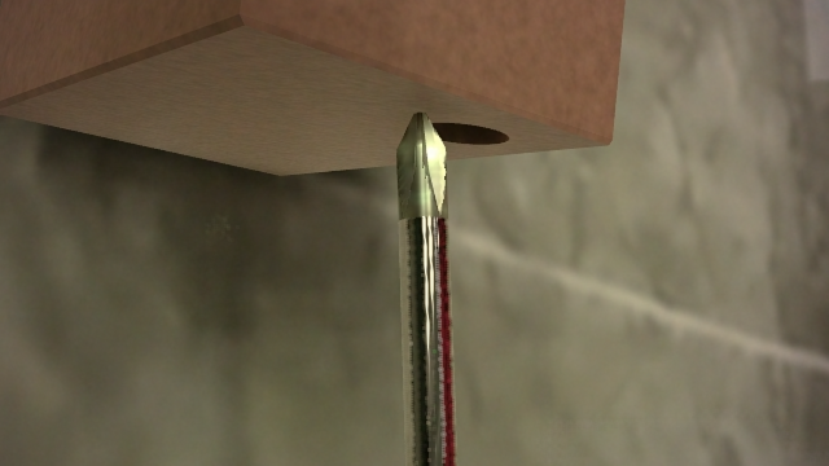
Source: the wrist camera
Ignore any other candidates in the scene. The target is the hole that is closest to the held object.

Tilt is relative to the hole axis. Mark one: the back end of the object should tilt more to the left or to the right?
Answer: left
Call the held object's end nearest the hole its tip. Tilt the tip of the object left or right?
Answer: Right
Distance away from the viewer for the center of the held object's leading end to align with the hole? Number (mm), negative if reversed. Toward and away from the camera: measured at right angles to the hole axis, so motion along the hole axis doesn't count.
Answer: 12.2
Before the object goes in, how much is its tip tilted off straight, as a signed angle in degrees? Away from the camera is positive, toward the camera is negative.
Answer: +3°
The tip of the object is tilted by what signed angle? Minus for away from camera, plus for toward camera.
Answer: -3°
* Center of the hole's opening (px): (461, 134)
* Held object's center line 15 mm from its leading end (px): (425, 280)
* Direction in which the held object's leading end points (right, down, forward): [-0.03, -0.99, 0.16]
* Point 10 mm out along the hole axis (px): (451, 230)
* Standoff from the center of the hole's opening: 1.1 mm
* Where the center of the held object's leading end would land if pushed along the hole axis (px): (421, 101)
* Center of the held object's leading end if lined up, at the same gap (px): (460, 144)
